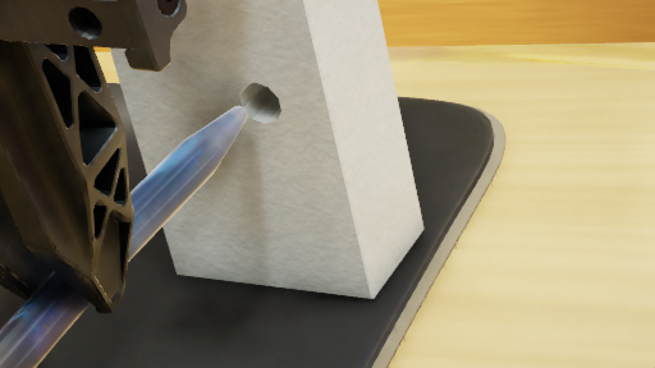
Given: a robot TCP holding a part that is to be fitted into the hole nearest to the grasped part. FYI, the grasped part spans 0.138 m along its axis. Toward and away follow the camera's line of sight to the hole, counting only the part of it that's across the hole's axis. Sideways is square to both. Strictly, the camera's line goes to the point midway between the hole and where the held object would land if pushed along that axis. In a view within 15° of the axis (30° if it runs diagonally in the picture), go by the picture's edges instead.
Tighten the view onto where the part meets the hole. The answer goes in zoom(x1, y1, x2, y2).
zoom(150, 60, 310, 220)
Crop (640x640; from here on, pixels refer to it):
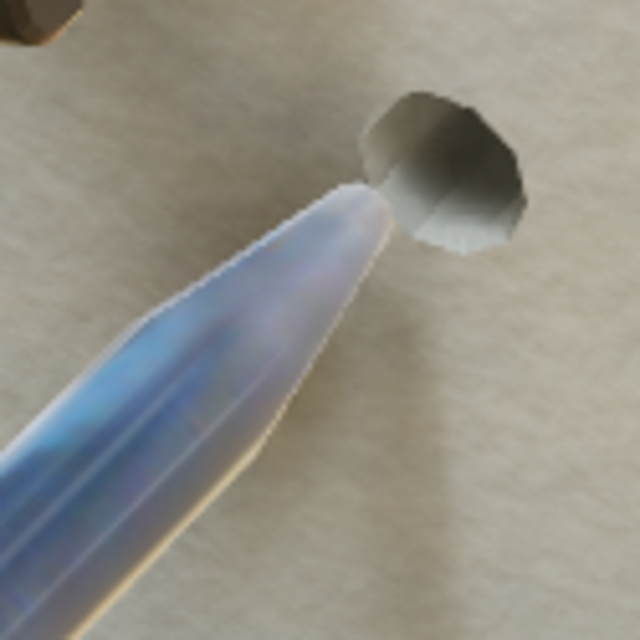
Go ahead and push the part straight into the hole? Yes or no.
No. Shift the part 1.7 mm right and 2.4 mm closer to the camera. Then guide it straight in.
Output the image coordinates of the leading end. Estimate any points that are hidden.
(364, 211)
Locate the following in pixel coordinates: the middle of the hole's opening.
(442, 173)
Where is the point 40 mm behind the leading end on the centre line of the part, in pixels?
(9, 591)
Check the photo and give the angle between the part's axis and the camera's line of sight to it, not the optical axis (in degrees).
44°
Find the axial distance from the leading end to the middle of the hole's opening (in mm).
4.3 mm
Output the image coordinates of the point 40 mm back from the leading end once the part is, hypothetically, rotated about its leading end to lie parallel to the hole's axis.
(4, 590)
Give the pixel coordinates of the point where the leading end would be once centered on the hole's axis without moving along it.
(407, 210)
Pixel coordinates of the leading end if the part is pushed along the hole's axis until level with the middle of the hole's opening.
(399, 174)
